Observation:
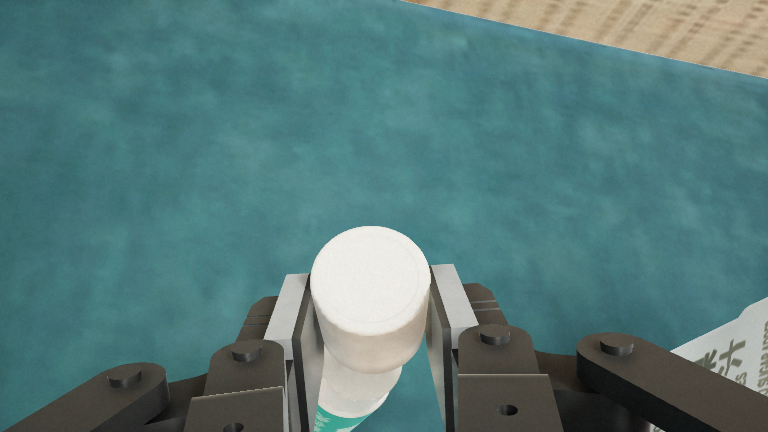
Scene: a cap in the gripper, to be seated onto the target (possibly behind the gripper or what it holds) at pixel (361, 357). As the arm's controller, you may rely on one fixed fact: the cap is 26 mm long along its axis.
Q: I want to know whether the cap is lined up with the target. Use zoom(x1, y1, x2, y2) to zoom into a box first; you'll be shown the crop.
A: zoom(260, 212, 480, 432)
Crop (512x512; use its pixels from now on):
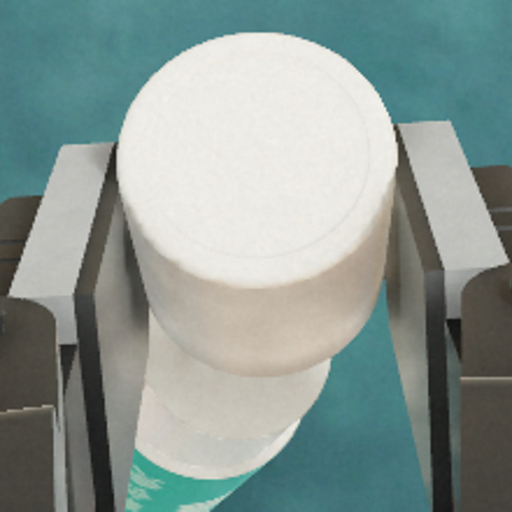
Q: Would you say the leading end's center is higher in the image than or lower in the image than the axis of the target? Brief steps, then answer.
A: Leading end at (262, 259), target at (235, 337)
Gap along the axis ≈ 12.3 mm
Pushed straight on, it lands at (236, 295)
Its miss has a component of 42.6 px toward the top of the picture
Scale that way ≈ 8.92 px/mm
Offset = 42.6 / 8.92 = 4.8 mm
Answer: higher
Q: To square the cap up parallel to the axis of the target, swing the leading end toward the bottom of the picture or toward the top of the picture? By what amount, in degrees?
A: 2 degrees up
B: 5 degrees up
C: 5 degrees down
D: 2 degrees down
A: A
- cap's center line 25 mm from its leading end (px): (257, 155)
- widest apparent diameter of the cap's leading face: 244 px
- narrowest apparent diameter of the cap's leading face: 228 px
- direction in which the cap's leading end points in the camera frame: [0.01, 0.51, 0.86]
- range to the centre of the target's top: 17.6 cm
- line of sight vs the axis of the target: 21 degrees
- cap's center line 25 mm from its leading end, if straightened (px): (328, 169)
